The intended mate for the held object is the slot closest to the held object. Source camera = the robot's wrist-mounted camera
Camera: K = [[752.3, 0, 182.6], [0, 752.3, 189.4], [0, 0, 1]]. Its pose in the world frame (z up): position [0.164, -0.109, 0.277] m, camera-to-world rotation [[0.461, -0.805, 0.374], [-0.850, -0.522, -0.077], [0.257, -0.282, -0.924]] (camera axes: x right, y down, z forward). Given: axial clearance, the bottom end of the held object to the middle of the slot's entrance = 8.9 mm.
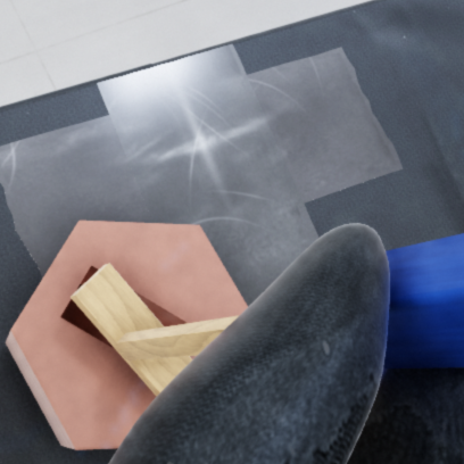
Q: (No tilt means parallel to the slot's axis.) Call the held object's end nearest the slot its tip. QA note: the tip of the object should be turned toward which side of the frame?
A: Right

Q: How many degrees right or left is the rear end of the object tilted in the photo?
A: 11° right.

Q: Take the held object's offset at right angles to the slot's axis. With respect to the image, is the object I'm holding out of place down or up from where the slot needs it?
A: down

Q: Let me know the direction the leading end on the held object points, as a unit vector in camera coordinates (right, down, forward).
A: [-0.43, 0.22, 0.88]

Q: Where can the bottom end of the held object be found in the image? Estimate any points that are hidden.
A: [134, 335]

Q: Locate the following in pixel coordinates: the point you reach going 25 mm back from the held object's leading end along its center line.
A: [168, 330]

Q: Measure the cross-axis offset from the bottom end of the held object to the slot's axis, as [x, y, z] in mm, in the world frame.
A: [4.4, -2.4, 0.0]

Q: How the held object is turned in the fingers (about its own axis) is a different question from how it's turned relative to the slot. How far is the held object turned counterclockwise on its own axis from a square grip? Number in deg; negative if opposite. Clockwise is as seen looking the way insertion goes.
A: -8

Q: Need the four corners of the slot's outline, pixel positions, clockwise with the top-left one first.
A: [91, 265], [220, 342], [193, 395], [60, 317]

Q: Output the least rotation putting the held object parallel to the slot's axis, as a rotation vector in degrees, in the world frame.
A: [-10, -3, 0]

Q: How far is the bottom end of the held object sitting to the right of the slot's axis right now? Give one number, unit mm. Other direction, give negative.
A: -4.2

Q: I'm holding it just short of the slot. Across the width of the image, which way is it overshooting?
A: To the left.

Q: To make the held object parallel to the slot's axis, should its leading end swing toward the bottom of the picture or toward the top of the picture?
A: down

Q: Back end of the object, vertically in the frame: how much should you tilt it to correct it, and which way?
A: 2°, up

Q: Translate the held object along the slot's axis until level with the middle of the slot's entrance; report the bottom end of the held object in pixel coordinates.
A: [128, 338]

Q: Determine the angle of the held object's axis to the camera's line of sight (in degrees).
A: 22°

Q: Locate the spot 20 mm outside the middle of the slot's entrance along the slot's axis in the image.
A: [156, 322]

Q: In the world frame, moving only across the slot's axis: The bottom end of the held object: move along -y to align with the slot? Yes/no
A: yes

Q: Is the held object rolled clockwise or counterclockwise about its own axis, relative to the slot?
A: clockwise

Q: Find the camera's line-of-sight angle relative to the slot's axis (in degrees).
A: 13°

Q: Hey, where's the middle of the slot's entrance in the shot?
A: [142, 330]
